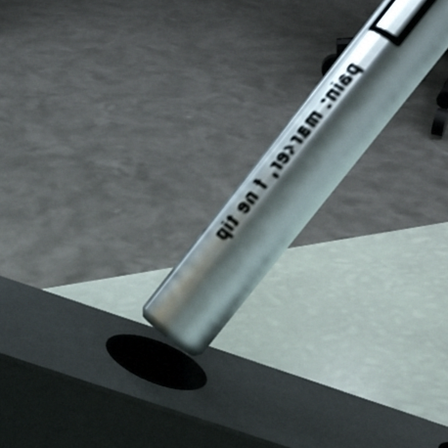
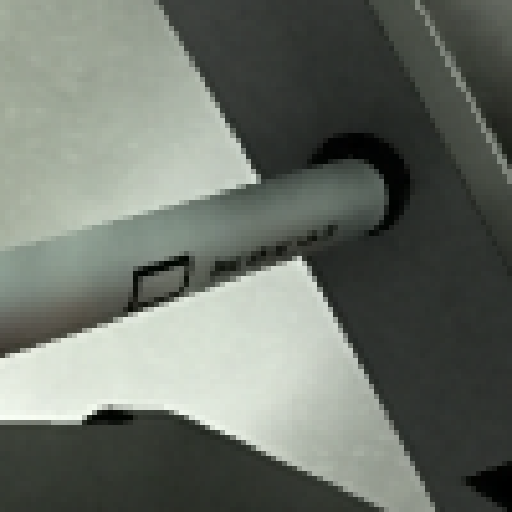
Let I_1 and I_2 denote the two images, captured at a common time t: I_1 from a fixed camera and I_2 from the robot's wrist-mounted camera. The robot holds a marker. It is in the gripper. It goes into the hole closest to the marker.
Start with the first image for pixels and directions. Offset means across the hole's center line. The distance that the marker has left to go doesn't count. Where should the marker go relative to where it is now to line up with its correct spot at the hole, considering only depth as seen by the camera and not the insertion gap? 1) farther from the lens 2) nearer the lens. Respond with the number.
1

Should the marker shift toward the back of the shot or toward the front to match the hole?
Toward the back

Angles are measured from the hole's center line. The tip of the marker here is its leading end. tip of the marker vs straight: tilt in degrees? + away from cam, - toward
-17°

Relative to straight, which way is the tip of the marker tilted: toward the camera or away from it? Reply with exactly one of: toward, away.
toward

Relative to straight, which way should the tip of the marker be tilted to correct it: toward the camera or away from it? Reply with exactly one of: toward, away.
away

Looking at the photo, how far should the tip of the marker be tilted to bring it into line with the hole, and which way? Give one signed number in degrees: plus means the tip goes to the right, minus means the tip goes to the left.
16°

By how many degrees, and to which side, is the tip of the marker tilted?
16° to the left
